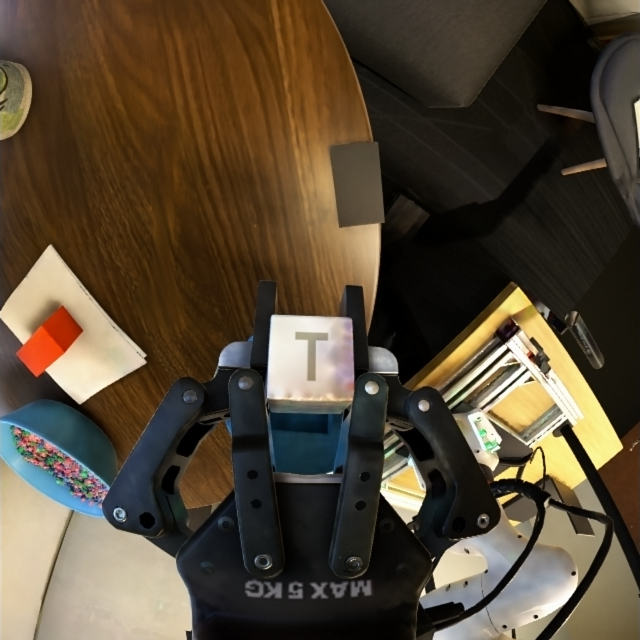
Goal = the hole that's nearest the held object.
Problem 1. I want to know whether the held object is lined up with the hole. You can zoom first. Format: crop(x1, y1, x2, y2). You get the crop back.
crop(200, 290, 390, 480)
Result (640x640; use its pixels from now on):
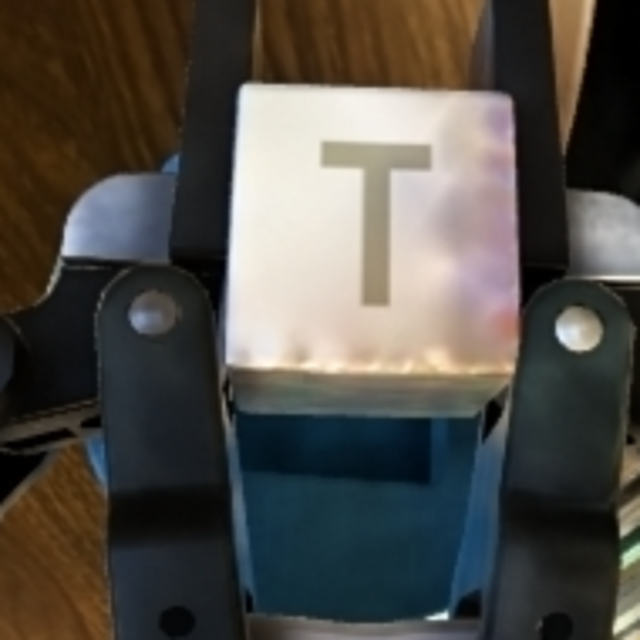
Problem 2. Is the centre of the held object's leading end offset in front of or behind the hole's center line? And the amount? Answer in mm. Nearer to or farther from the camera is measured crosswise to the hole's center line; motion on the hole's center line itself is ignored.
behind, 2.2 mm
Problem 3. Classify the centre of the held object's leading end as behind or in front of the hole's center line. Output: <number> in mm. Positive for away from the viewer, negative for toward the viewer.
2.2
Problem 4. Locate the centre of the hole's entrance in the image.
(340, 370)
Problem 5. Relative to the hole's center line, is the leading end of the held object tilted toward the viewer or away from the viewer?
away
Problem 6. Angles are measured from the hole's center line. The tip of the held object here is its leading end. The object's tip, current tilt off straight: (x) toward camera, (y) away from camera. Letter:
y
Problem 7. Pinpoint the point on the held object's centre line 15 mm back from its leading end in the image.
(365, 264)
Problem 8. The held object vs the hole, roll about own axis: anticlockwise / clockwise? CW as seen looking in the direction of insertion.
anticlockwise
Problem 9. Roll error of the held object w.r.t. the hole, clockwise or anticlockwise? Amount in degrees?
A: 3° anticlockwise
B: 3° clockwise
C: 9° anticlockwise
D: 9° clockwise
A
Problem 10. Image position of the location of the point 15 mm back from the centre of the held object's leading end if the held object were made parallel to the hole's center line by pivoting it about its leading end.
(372, 243)
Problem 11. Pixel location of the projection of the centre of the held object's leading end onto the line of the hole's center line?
(354, 312)
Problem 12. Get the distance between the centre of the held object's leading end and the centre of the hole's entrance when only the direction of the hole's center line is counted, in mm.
21.2 mm
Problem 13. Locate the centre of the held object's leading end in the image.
(358, 296)
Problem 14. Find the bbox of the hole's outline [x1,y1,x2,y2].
[221, 259, 448, 485]
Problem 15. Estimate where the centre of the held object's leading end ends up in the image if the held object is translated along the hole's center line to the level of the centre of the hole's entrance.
(343, 356)
